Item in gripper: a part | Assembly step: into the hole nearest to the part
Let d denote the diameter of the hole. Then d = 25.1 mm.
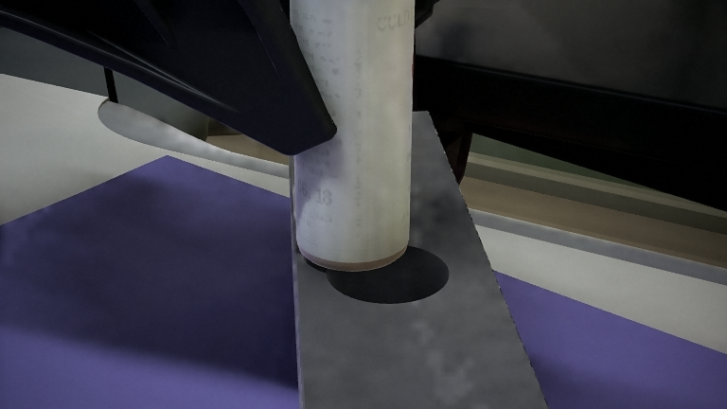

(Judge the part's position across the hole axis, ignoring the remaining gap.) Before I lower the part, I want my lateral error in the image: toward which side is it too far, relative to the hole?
The left.

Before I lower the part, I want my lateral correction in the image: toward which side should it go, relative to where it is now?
The right.

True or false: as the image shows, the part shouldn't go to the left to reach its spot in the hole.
True

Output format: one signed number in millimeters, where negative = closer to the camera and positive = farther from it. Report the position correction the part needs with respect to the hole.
-9.3

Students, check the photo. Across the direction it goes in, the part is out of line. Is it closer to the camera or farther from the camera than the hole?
Farther

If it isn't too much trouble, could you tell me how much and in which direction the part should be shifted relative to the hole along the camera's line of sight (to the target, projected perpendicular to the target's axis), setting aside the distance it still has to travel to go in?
9.3 mm toward the camera
